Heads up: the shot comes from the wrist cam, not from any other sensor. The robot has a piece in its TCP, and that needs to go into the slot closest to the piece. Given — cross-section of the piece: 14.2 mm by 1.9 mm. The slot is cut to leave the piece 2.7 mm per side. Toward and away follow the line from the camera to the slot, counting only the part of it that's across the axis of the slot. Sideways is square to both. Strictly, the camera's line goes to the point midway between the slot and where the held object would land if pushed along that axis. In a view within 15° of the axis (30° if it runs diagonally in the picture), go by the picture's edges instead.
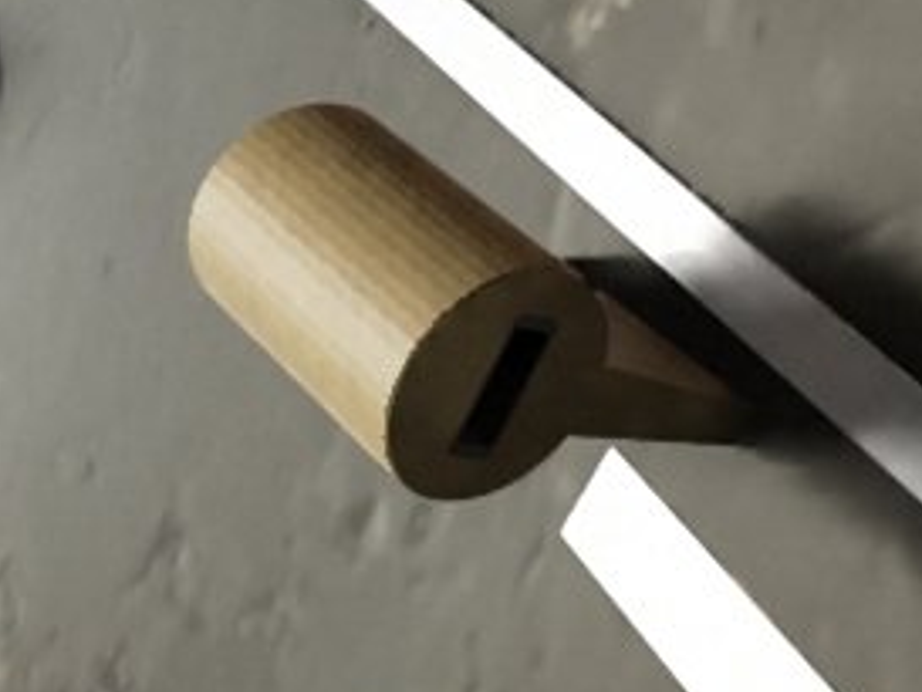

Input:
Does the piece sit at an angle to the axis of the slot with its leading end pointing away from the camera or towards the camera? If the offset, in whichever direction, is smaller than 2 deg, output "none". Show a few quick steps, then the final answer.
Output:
If it were straight, the piece would be seen about 54° from end-on
It's seen about 46° from end-on
Its rear end leans 54 - 46 = 8° towards the camera, so its leading end points away from the camera
So: away

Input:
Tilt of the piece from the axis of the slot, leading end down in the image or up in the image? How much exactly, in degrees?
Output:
up, 5 deg

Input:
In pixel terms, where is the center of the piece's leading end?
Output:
(591, 492)

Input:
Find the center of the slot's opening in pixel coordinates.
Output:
(503, 387)

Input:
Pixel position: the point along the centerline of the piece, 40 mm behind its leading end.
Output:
(746, 673)

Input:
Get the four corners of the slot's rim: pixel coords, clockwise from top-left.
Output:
(516, 326), (551, 333), (490, 447), (455, 443)

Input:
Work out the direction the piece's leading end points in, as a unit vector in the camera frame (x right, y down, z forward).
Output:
[-0.55, -0.42, 0.73]

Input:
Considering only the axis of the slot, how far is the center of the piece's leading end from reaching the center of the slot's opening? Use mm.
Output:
24.7 mm

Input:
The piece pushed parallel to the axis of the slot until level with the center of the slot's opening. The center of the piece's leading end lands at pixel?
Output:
(488, 400)

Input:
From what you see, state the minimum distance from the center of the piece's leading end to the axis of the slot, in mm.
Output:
2.9 mm
